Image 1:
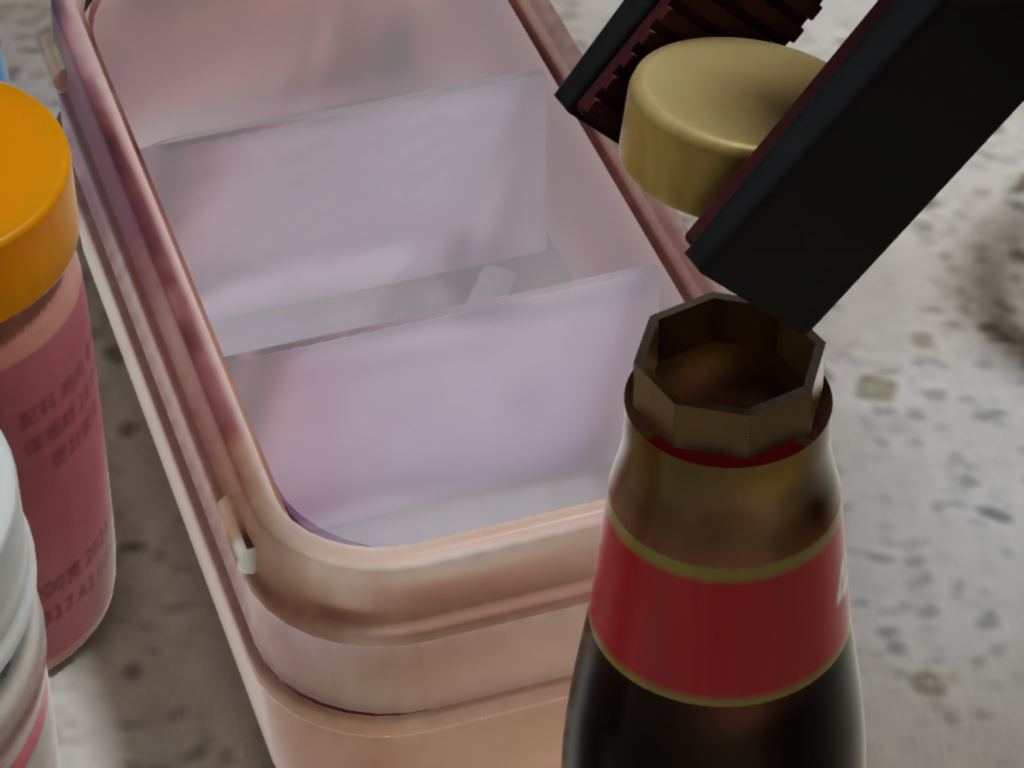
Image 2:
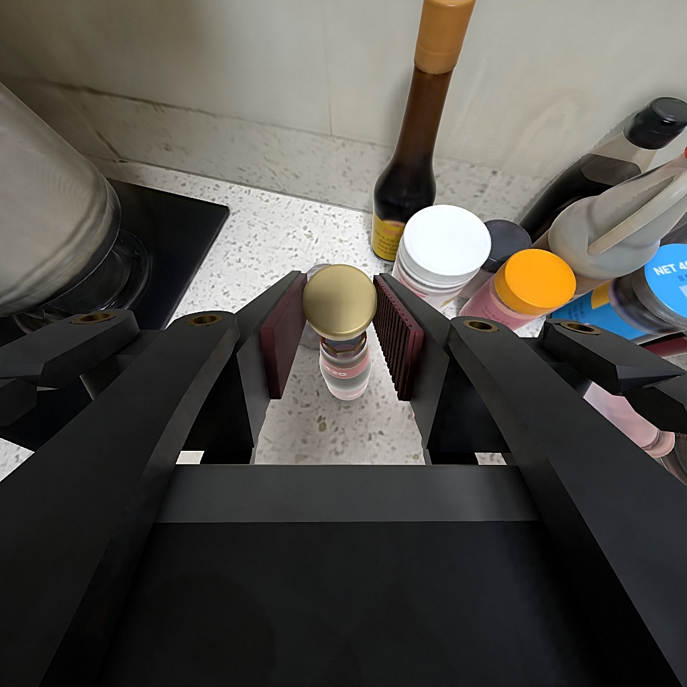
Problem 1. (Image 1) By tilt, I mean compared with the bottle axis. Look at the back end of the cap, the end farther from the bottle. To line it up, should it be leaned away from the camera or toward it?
Toward it
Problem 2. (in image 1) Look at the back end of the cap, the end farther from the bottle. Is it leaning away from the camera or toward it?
Away
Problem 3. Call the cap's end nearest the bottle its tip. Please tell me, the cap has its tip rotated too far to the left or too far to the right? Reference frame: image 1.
Too far to the left.
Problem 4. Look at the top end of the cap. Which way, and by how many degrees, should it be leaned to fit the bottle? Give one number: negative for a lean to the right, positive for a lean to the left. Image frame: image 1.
+6.5°
